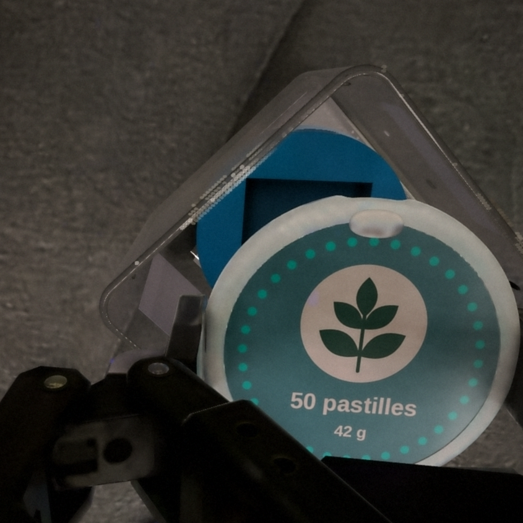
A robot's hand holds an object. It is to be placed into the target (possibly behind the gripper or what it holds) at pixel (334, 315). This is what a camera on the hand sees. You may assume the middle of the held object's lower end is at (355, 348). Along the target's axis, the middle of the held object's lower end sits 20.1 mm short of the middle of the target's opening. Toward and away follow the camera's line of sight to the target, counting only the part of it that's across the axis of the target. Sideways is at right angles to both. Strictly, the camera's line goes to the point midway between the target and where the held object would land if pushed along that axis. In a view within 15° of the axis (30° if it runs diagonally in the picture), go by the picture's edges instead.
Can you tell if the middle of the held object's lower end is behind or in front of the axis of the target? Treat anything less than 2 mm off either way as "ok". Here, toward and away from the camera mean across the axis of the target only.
ok
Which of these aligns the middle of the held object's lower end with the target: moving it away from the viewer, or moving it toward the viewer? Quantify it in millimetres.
away, 0.8 mm
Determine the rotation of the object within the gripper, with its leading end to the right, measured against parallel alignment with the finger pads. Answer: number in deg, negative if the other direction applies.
0.0
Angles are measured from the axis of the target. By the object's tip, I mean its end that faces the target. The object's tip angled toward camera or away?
away
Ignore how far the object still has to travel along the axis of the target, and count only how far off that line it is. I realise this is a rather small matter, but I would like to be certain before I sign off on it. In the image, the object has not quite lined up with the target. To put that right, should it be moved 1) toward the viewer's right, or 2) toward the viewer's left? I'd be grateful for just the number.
2
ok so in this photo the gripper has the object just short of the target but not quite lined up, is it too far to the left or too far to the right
too far to the right
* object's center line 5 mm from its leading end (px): (359, 355)
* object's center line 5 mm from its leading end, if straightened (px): (360, 358)
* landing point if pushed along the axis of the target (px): (338, 310)
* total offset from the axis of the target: 1.8 mm
